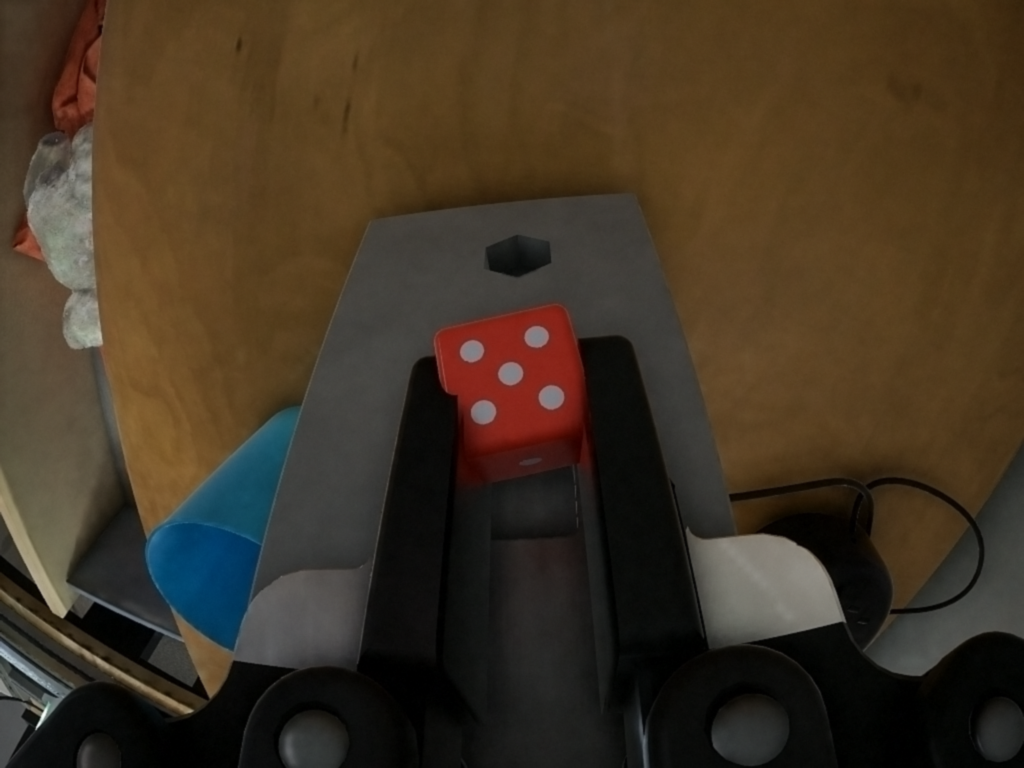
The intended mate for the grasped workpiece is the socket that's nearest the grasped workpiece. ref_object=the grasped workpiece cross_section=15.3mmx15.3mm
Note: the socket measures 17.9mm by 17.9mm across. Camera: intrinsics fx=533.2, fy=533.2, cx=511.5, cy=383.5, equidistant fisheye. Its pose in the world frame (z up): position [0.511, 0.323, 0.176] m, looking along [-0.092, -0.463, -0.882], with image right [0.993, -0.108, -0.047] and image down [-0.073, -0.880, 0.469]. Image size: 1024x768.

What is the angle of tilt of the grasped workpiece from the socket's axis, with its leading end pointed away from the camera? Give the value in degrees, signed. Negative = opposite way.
19

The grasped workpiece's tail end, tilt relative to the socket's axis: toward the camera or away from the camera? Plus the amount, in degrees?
Toward, 19 degrees

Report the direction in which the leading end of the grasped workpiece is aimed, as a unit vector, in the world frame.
[-0.02, -0.77, -0.64]

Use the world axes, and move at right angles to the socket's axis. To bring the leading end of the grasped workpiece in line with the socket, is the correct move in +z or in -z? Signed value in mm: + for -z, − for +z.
0

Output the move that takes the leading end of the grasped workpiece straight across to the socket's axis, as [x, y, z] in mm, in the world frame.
[-2.4, -0.1, 0.2]

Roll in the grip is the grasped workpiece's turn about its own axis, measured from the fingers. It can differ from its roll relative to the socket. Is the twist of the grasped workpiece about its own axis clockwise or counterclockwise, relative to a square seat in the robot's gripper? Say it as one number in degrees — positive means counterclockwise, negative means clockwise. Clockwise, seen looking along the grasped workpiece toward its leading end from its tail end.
8

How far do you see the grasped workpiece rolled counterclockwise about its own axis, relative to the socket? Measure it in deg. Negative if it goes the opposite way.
10

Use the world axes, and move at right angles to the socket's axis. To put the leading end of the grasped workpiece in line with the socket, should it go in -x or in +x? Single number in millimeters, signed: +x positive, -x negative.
-2
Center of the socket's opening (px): (517, 487)
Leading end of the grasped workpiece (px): (522, 419)
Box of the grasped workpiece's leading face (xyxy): [456, 355, 593, 488]
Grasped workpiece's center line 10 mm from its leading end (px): (515, 391)
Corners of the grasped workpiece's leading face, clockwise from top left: (456, 379), (565, 355), (593, 462), (475, 488)
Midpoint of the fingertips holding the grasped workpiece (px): (527, 404)
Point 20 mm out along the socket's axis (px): (499, 405)
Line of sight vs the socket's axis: 31 degrees
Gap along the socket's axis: 17 mm
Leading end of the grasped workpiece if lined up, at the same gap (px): (503, 422)
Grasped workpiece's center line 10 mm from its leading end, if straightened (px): (513, 366)
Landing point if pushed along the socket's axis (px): (533, 484)
